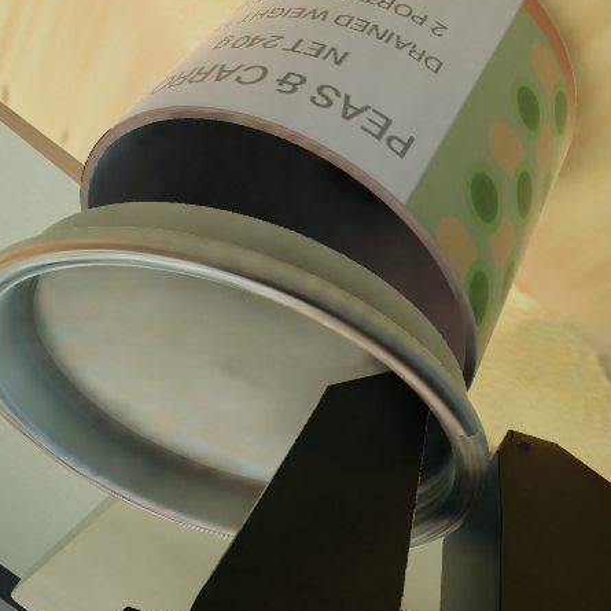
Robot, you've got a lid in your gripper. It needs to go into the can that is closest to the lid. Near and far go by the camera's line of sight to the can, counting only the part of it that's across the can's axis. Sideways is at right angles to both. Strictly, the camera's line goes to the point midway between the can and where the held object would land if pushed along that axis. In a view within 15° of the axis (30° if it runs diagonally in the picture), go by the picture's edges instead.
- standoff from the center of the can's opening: 16 mm
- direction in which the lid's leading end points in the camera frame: [0.25, -0.71, 0.66]
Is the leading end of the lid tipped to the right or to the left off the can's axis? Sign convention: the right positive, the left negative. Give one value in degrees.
-11
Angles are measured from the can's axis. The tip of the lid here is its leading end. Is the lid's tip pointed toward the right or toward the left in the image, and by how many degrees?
Toward the left, 11°
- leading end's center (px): [236, 366]
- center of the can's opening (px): [264, 294]
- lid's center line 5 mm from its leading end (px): [223, 400]
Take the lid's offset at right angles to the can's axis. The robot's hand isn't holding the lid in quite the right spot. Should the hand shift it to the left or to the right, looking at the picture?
It should shift it to the left.
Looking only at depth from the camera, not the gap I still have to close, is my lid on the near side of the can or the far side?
It's on the near side.
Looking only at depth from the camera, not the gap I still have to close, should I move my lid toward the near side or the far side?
Toward the far side.
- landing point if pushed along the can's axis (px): [290, 283]
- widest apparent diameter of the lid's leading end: 472 px
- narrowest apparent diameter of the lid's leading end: 248 px
